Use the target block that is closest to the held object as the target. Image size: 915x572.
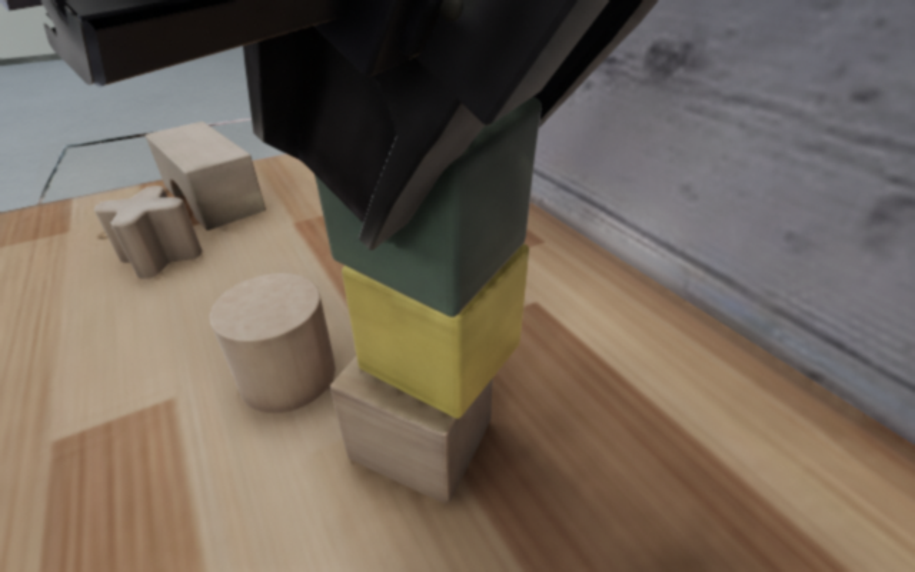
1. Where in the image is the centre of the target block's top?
[438, 255]

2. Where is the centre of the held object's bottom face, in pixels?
[431, 249]

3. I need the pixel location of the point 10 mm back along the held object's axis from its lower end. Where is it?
[430, 204]

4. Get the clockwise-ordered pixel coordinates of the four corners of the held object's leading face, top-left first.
[327, 258], [415, 196], [529, 241], [453, 321]

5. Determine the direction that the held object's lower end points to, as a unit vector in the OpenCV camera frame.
[-0.02, 0.75, 0.67]

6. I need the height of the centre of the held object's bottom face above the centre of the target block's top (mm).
3.7 mm

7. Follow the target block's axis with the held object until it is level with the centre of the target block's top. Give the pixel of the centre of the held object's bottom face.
[432, 265]

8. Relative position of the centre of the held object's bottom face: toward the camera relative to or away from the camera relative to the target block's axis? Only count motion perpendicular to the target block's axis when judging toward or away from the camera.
toward

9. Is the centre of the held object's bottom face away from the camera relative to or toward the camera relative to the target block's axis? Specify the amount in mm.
toward, 3.6 mm

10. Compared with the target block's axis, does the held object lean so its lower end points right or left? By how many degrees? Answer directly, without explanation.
left, 1°

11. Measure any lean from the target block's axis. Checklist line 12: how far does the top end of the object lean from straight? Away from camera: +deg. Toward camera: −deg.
-5°

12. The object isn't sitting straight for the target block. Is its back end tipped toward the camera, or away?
Toward
